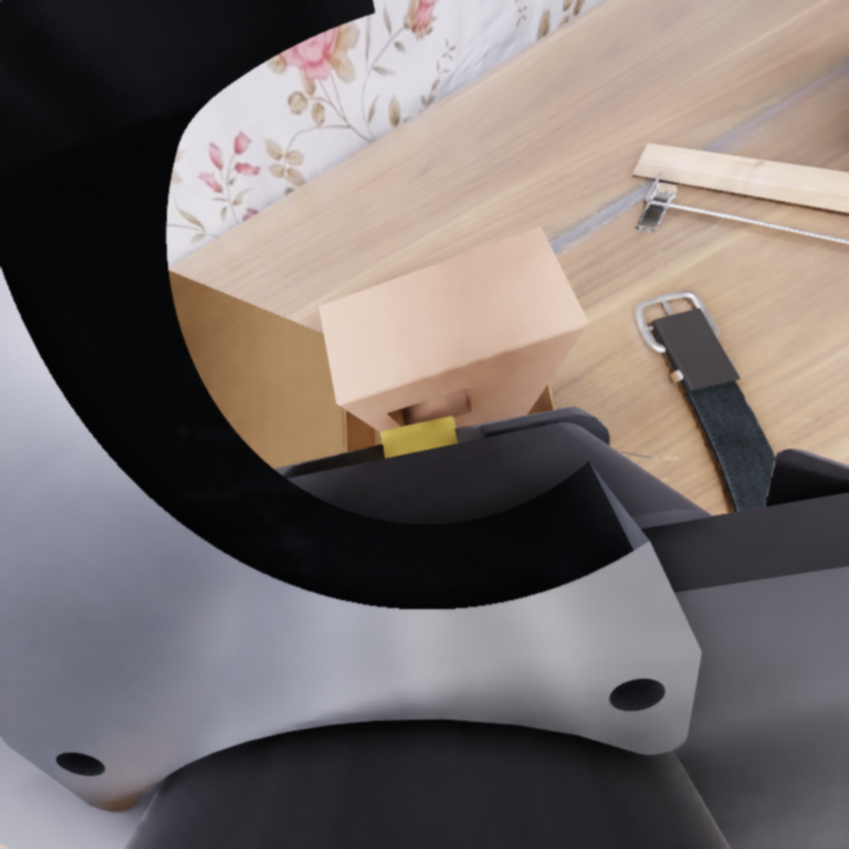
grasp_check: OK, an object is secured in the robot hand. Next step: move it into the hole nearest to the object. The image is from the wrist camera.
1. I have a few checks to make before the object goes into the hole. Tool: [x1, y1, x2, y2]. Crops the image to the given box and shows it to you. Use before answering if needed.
[320, 290, 540, 510]
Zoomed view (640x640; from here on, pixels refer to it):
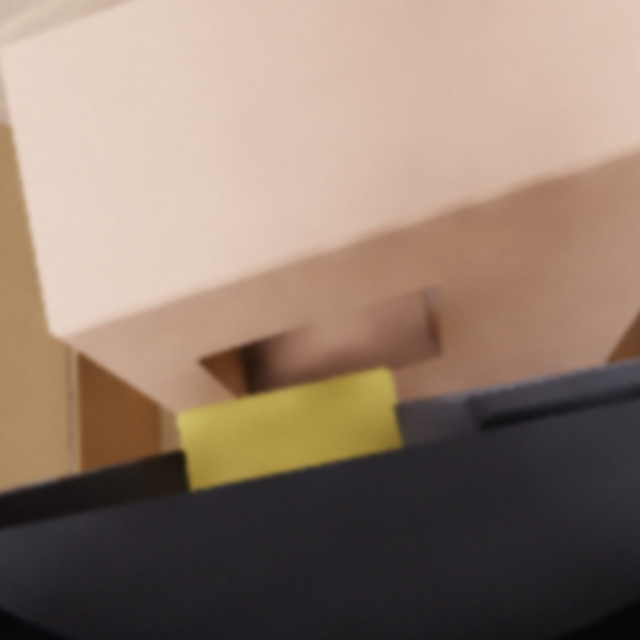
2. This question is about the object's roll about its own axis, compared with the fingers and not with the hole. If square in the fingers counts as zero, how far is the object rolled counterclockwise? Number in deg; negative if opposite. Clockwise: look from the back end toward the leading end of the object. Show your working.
Across its leading end, its midline runs from [200, 426] to [390, 386]
Square in the fingers, that would run from [200, 427] to [390, 386]
So it's rolled about 0°
So: 0
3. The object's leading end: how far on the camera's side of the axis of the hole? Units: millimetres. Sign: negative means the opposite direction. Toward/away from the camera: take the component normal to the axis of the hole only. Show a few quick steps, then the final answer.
Leading end at [294, 407], hole at [332, 357]
Gap along the axis ≈ 4.5 mm
Pushed straight in, it lands at [287, 379]
Its miss has a component of 8.7 px away from the camera
Scale that way ≈ 2.01 px/mm
Offset = 8.7 / 2.01 = 4.3 mm
So: -4.3
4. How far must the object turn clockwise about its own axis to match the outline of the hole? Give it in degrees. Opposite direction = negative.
-3
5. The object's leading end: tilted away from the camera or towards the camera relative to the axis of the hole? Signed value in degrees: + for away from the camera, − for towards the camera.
-4
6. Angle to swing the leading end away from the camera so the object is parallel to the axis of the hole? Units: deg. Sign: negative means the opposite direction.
4
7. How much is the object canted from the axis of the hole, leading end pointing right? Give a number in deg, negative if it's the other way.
4
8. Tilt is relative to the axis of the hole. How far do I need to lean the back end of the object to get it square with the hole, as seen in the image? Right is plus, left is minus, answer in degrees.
4°
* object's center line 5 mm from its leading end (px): [301, 439]
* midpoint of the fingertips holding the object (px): [310, 463]
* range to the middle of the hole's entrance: 11.9 cm
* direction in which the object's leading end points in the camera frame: [-0.19, -0.96, 0.21]
